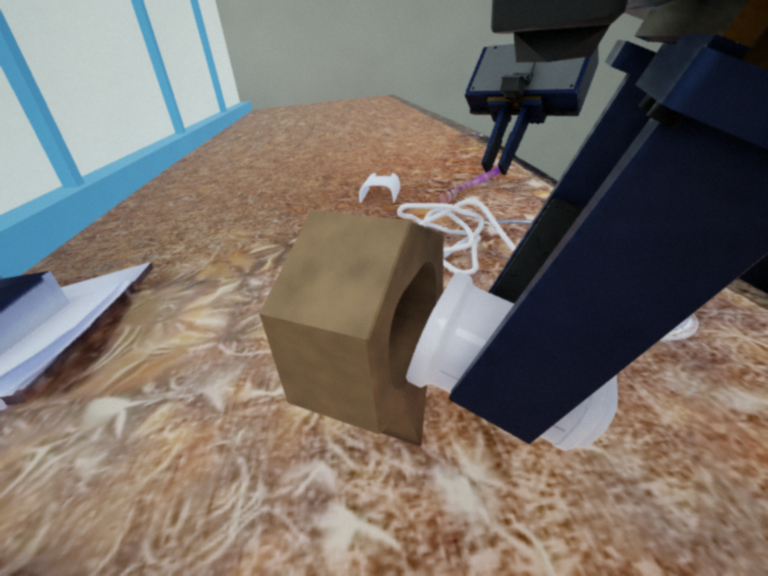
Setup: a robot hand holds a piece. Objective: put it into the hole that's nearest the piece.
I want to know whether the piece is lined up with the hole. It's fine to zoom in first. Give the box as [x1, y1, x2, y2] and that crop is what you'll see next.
[320, 130, 710, 520]
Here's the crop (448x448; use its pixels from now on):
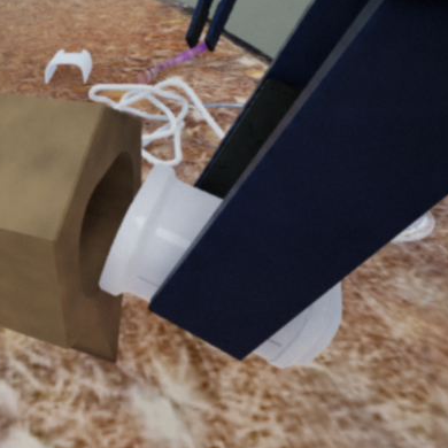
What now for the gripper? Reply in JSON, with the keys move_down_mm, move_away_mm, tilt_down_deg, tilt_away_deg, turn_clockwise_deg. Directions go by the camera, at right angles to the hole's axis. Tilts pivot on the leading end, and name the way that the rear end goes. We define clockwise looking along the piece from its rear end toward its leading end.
{"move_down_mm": 0.9, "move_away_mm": -3.7, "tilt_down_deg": -13, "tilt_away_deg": -10, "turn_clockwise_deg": 0}
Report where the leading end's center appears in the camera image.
(128, 222)
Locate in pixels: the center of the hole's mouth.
(110, 222)
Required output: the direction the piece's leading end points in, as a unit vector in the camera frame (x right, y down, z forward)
[-0.89, -0.40, 0.23]
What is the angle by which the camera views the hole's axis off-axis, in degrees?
73°
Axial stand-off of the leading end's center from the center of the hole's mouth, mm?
5.0 mm
